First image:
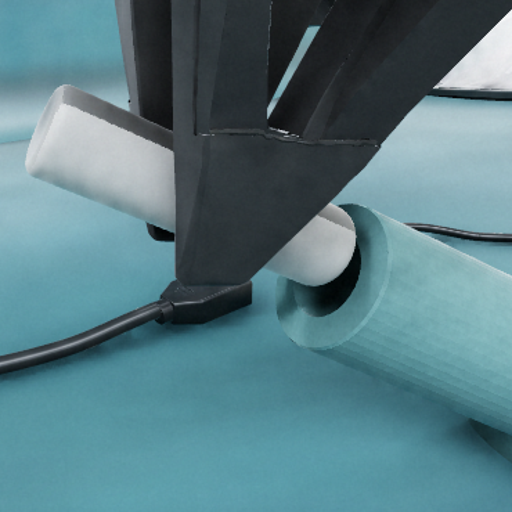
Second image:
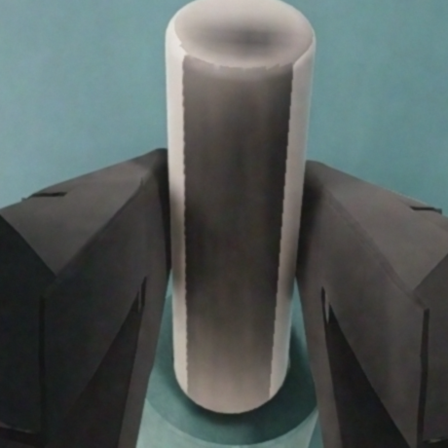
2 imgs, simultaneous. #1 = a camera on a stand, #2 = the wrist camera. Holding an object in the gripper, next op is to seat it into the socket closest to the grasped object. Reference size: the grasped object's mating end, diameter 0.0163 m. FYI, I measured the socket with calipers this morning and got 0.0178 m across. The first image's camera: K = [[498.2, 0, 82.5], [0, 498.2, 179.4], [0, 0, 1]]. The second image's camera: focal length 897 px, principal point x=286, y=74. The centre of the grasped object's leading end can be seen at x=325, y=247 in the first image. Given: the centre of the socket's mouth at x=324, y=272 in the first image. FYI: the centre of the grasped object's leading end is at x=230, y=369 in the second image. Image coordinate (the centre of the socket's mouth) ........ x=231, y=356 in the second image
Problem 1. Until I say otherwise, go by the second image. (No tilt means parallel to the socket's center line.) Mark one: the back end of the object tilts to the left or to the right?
left
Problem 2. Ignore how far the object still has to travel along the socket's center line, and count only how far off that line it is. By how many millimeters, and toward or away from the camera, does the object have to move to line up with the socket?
5 mm away from the camera.
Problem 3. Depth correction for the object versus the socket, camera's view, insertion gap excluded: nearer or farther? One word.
farther
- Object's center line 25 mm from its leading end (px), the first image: x=215, y=200
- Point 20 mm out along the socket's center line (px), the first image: x=235, y=232
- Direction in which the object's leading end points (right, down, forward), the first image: [0.90, 0.37, 0.24]
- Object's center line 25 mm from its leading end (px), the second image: x=236, y=247
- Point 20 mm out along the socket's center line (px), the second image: x=250, y=265
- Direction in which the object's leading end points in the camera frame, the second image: [-0.06, 0.82, 0.58]
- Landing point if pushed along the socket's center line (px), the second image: x=228, y=381
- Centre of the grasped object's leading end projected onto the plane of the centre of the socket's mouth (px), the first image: x=338, y=253
